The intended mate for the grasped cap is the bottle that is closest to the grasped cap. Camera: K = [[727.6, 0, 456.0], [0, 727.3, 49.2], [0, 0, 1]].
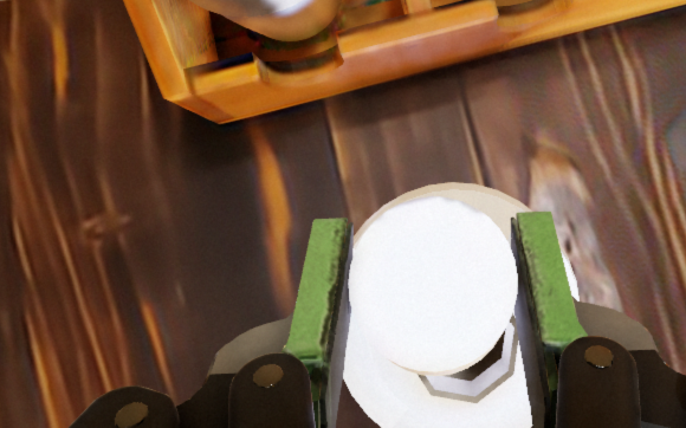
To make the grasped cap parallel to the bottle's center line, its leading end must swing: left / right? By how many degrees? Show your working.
Leading end at (435, 293)
20 mm back along its center line: (432, 278)
If it were straight, that would be at (435, 302)
The difference has a component of 2.8 px left
At about 5.21 px/mm, that's 2.8 / 5.21 = 0.5 mm
Its rear end leans asin(0.5 / 20) = 1° that way, so its leading end points right
Answer: 1° left
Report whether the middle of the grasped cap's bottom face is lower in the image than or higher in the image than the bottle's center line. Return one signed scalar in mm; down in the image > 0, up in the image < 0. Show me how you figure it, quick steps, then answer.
Leading end at (435, 293), bottle at (462, 340)
Gap along the axis ≈ 14.3 mm
Pushed straight on, it lands at (435, 287)
Its miss has a component of 53.2 px up in the image
Scale that way ≈ 4.5 px/mm
Offset = 53.2 / 4.5 = 11.8 mm
Answer: -11.8
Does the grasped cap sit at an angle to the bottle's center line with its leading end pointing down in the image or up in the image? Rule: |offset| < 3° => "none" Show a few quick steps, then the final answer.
Leading end at (435, 293)
20 mm back along its center line: (432, 278)
If it were straight, that would be at (435, 302)
The difference has a component of 24.2 px up in the image
At about 5.46 px/mm, that's 24.2 / 5.46 = 4.4 mm
Its rear end leans asin(4.4 / 20) = 13° that way, so its leading end points down in the image
Answer: down
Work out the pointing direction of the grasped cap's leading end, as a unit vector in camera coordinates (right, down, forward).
[0.00, 0.45, 0.90]
